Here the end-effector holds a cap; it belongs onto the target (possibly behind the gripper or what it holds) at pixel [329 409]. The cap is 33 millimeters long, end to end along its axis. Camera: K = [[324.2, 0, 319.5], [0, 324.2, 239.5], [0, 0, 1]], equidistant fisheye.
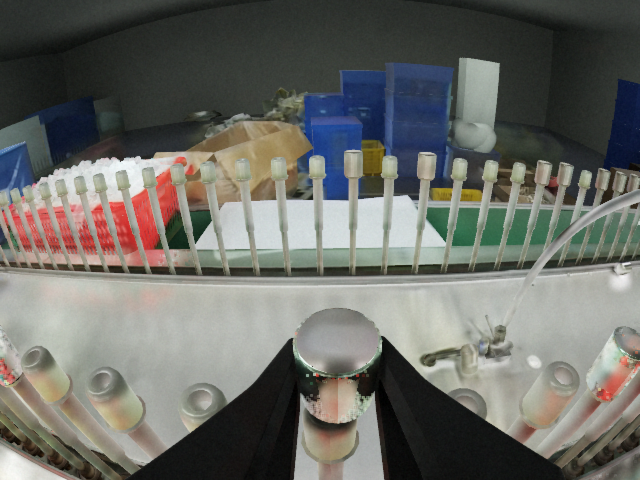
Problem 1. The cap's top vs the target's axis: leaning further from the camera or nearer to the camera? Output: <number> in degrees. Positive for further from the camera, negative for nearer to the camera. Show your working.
If it were straight, the cap would be seen about 33° from end-on
It's seen about 28° from end-on
Its top leans 33 - 28 = 5° nearer to the camera, so its lower end points further from the camera
=> -5

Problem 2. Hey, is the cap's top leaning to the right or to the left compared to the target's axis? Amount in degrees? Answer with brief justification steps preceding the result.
Lower end at [337, 391]
30 mm back along its center line: [337, 343]
If it were straight, that would be at [338, 336]
The difference has a component of 1.1 px to the left
At about 3.47 px/mm, that's 1.1 / 3.47 = 0.3 mm
Its top leans asin(0.3 / 30) = 1° that way, so its lower end points to the right
=> 1 deg left

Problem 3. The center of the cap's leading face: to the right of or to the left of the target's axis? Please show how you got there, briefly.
Lower end at [337, 391], target at [329, 409]
Gap along the axis ≈ 5.2 mm
Pushed straight on, it lands at [337, 398]
Its miss has a component of 7.0 px to the right
Scale that way ≈ 2.75 px/mm
Offset = 7.0 / 2.75 = 2.5 mm
=> Right

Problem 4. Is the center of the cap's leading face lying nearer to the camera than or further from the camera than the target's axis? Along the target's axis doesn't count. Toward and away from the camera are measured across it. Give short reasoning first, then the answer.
Lower end at [337, 391], target at [329, 409]
Gap along the axis ≈ 5.2 mm
Pushed straight on, it lands at [337, 398]
Its miss has a component of 10.6 px further from the camera
Scale that way ≈ 2.28 px/mm
Offset = 10.6 / 2.28 = 4.6 mm
=> Further

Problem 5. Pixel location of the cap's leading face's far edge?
[337, 362]

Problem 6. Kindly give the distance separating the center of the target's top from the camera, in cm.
12.2 cm

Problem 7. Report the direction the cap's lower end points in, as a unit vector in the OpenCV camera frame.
[0.04, 0.81, 0.58]
